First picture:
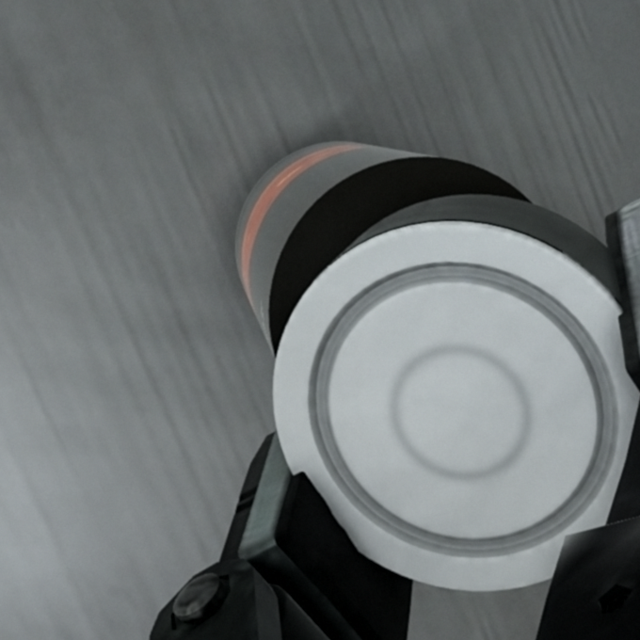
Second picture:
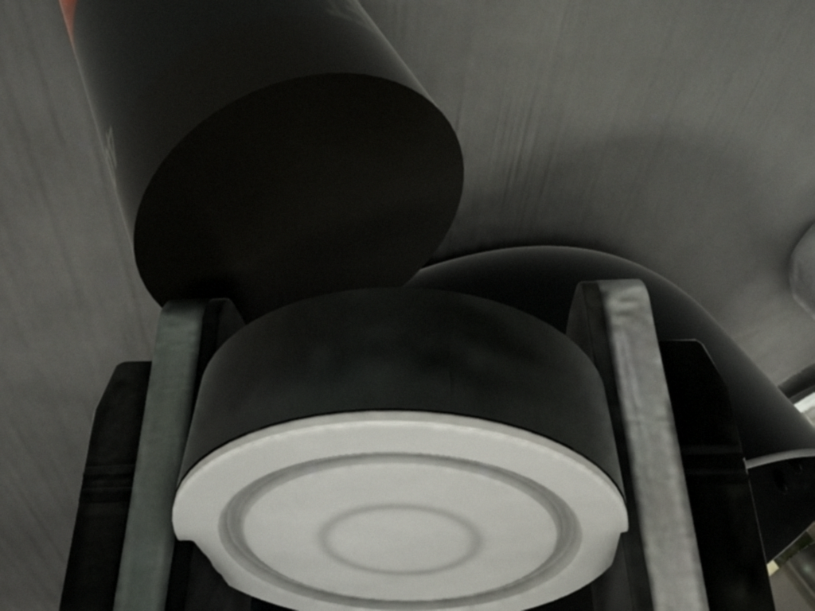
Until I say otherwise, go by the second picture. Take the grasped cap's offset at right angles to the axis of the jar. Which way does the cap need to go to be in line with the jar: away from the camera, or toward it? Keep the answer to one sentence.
It needs to go toward the camera.
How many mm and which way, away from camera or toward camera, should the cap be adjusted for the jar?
3.1 mm toward the camera.
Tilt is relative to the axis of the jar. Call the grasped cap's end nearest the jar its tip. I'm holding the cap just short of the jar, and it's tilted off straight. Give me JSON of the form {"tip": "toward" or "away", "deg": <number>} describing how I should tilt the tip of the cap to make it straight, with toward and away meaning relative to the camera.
{"tip": "toward", "deg": 9}
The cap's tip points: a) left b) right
b
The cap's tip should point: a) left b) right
a
